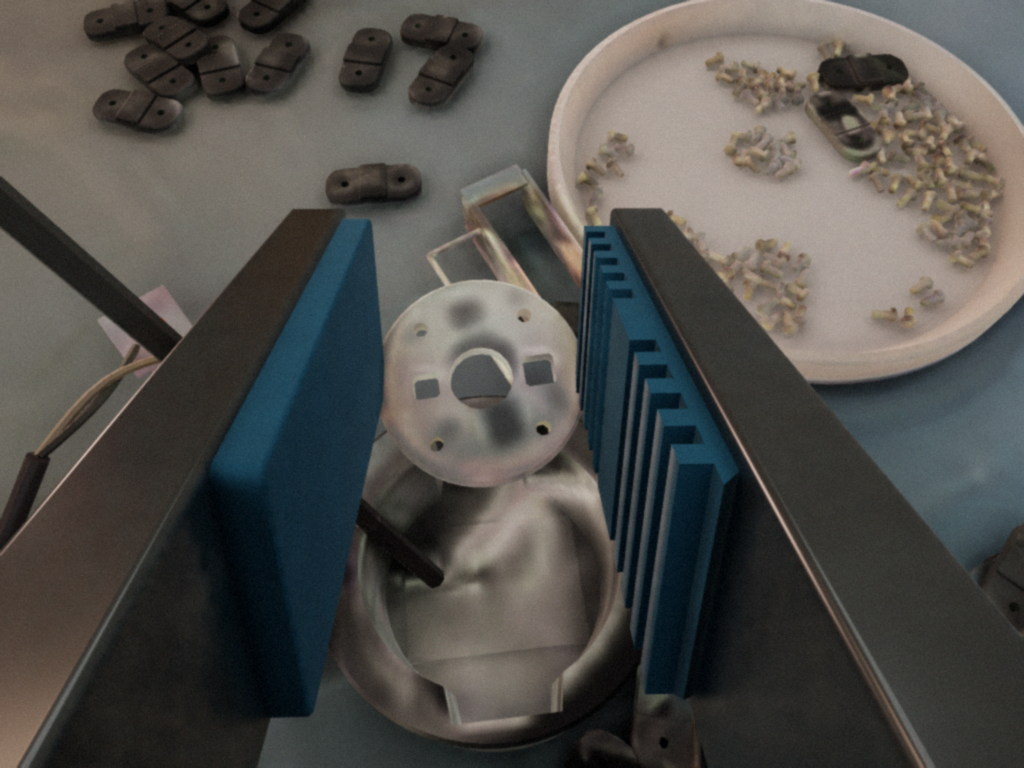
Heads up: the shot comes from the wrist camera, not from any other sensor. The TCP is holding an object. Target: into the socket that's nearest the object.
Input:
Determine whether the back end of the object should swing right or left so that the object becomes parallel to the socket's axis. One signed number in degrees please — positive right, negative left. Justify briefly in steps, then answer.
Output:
Leading end at (481, 383)
10 mm back along its center line: (480, 362)
If it were straight, that would be at (478, 342)
The difference has a component of 0.6 px right
At about 8.96 px/mm, that's 0.6 / 8.96 = 0.1 mm
Its back end leans asin(0.1 / 10) = 1° that way, so its leading end points left
Answer: -1
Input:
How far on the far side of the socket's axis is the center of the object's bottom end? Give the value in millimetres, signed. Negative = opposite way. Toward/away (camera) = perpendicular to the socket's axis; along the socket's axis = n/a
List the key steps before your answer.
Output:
Leading end at (481, 383), socket at (489, 551)
Gap along the axis ≈ 23.6 mm
Pushed straight in, it lands at (486, 454)
Its miss has a component of 96.9 px to the far side
Scale that way ≈ 6.48 px/mm
Offset = 96.9 / 6.48 = 15.0 mm
Answer: 15.0
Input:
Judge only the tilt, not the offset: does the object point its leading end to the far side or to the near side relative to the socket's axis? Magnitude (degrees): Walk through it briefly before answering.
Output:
If it were straight, the object would be seen about 28° from end-on
It's seen about 14° from end-on
Its back end leans 28 - 14 = 14° to the near side, so its leading end points to the far side
Answer: far side, 14°
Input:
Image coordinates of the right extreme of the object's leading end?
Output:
(583, 375)
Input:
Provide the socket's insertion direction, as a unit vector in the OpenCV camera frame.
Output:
[0.00, 0.46, 0.89]
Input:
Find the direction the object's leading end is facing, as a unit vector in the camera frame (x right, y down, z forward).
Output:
[-0.03, 0.24, 0.97]
